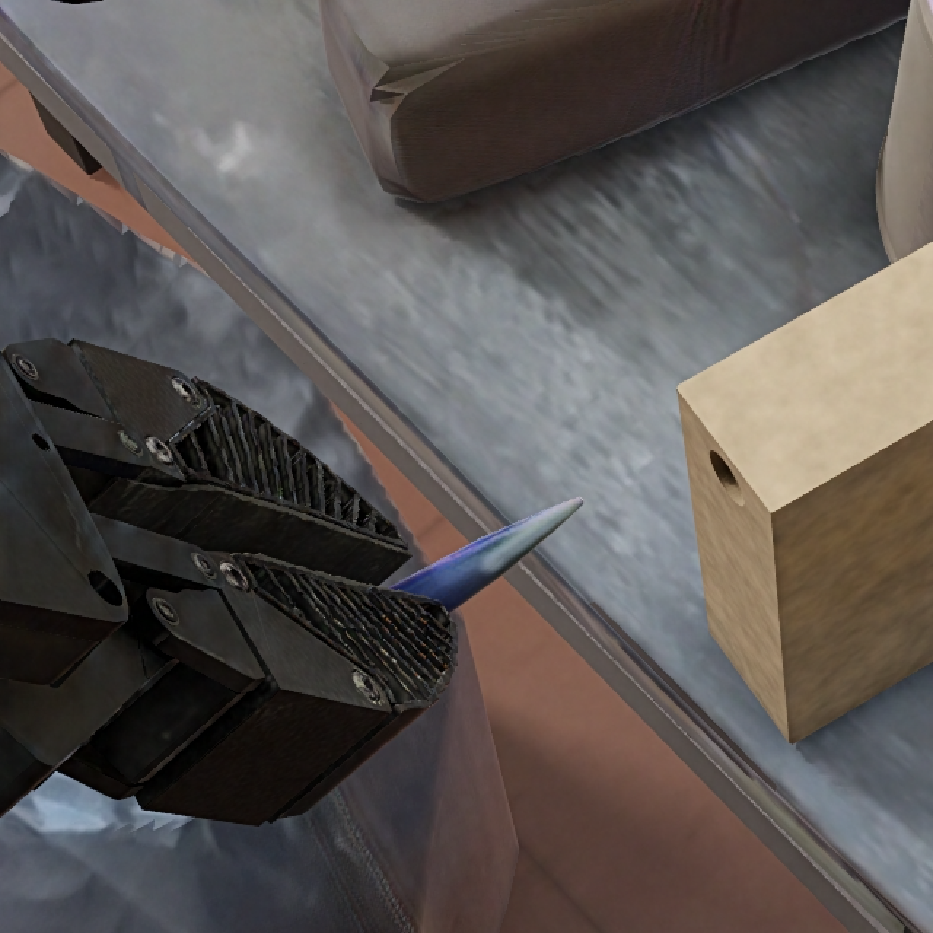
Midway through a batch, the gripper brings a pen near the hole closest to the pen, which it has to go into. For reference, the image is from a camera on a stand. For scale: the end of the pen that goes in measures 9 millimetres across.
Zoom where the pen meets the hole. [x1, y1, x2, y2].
[360, 260, 860, 760]
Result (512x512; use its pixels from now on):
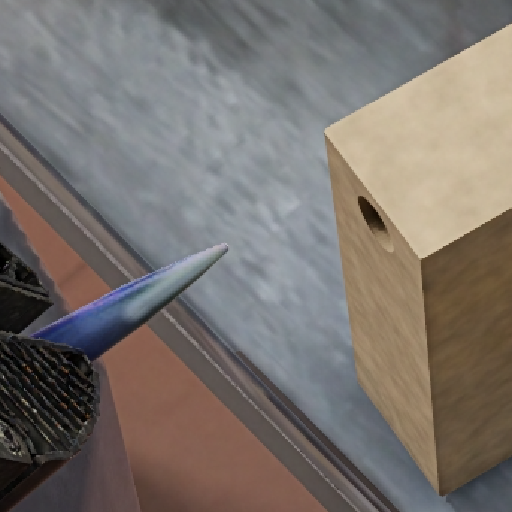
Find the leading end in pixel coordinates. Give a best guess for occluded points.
(227, 246)
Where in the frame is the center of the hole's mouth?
(375, 224)
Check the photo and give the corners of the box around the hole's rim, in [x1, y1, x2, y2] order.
[357, 195, 393, 252]
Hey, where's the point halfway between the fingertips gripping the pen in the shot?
(8, 376)
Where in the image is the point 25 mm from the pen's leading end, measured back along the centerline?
(92, 330)
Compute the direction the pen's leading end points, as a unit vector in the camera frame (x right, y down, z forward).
[0.85, -0.53, 0.06]
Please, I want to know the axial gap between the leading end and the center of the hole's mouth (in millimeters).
21.3 mm
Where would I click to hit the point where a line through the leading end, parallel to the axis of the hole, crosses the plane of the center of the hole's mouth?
(342, 181)
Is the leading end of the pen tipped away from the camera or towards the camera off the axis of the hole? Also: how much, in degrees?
Towards, 5°
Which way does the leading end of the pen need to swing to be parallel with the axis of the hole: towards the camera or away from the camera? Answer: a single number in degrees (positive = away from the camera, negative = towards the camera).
5
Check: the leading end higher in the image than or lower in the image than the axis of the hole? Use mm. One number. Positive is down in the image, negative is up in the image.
-8.5
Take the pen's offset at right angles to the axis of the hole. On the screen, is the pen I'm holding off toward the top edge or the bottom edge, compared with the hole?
top
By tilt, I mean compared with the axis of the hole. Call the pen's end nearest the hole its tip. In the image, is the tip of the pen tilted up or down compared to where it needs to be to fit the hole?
up
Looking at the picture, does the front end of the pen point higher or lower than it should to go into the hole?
higher
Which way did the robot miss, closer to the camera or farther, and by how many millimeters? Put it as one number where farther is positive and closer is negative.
+5.2 mm
